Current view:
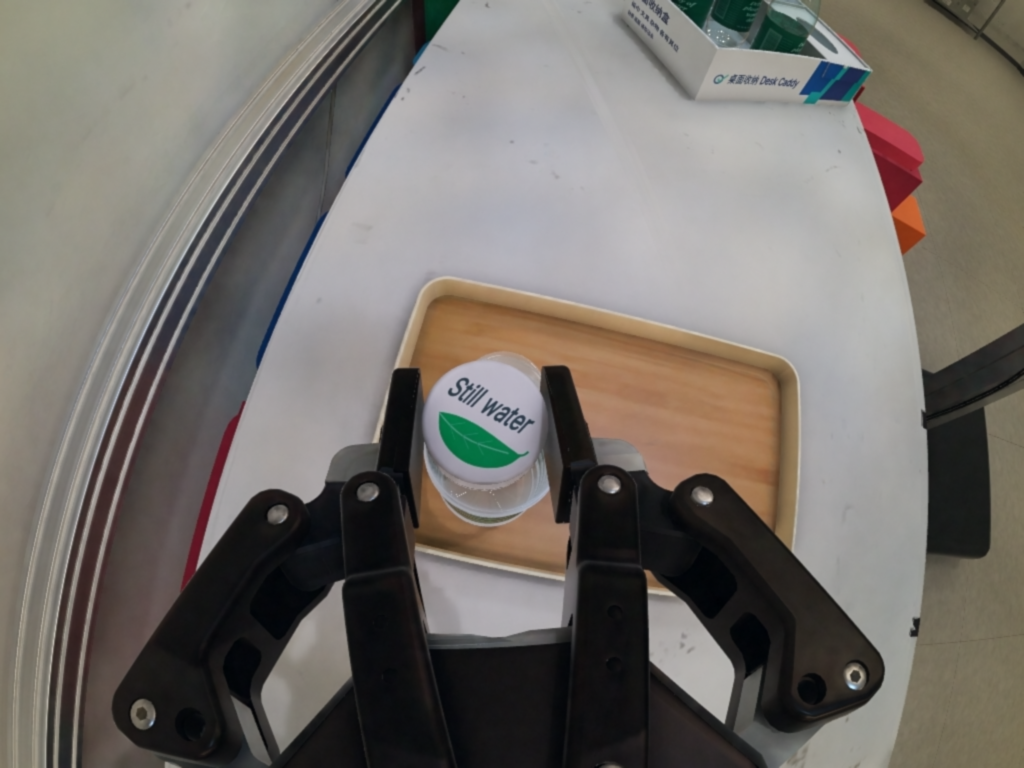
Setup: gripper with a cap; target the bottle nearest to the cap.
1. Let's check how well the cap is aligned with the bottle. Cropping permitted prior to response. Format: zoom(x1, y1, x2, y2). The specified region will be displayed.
zoom(280, 300, 570, 590)
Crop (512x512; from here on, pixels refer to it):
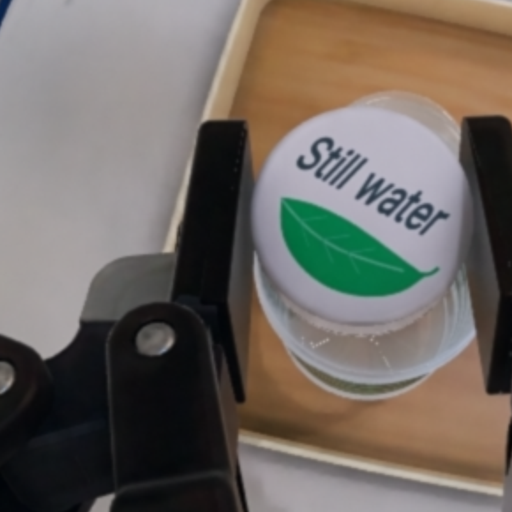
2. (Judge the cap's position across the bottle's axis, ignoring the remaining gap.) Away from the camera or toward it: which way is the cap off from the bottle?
toward
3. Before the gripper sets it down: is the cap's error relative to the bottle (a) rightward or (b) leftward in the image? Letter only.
b
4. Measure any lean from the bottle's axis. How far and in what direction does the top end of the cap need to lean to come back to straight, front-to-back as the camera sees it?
3.9° away from the camera
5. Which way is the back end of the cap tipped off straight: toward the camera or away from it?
The back end is tipped toward the camera.
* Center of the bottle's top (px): (395, 159)
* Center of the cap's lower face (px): (360, 231)
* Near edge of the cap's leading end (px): (345, 335)
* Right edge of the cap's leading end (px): (464, 246)
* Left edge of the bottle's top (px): (320, 148)
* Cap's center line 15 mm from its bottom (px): (362, 212)
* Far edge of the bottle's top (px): (405, 89)
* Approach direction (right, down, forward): [-0.07, 0.33, 0.94]
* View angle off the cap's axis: 10.1°
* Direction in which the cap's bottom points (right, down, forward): [-0.07, 0.27, 0.96]
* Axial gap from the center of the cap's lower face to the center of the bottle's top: 5.6 mm
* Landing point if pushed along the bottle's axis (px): (359, 240)
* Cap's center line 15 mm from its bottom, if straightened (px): (362, 205)
